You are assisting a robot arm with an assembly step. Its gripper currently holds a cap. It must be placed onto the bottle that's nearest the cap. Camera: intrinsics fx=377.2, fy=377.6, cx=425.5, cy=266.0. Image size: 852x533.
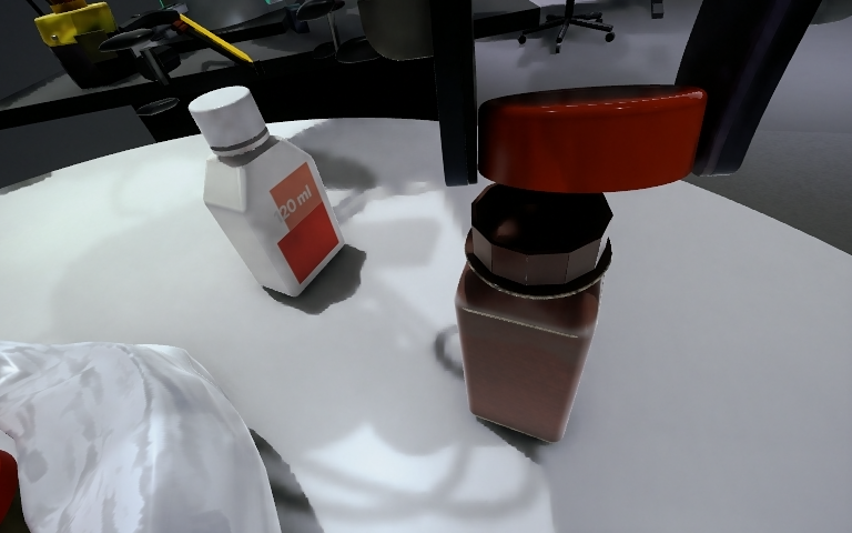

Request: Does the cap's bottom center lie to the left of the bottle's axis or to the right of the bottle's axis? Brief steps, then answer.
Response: Bottom at (576, 164), bottle at (537, 208)
Gap along the axis ≈ 18.0 mm
Pushed straight on, it lands at (566, 226)
Its miss has a component of 30.3 px right
Scale that way ≈ 3.91 px/mm
Offset = 30.3 / 3.91 = 7.7 mm
So: right
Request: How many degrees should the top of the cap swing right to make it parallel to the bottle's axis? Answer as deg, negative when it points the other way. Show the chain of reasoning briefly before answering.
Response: Bottom at (576, 164)
10 mm back along its center line: (580, 117)
If it were straight, that would be at (582, 121)
The difference has a component of 2.6 px left
At about 5.07 px/mm, that's 2.6 / 5.07 = 0.5 mm
Its top leans asin(0.5 / 10) = 3° that way, so its bottom points right
So: +3
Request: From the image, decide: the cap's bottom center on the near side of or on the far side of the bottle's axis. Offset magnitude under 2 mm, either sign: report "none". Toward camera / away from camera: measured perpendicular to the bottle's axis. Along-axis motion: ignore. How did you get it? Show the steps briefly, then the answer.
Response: Bottom at (576, 164), bottle at (537, 208)
Gap along the axis ≈ 18.0 mm
Pushed straight on, it lands at (566, 226)
Its miss has a component of 16.0 px to the near side
Scale that way ≈ 2.32 px/mm
Offset = 16.0 / 2.32 = 6.9 mm
So: near side
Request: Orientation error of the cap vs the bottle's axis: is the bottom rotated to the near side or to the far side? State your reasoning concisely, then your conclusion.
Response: If it were straight, the cap would be seen about 59° from end-on
It's seen about 77° from end-on
Its top leans 77 - 59 = 18° to the far side, so its bottom points to the near side
So: near side
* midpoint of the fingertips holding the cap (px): (570, 176)
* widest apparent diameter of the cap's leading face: 214 px
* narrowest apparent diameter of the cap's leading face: 47 px
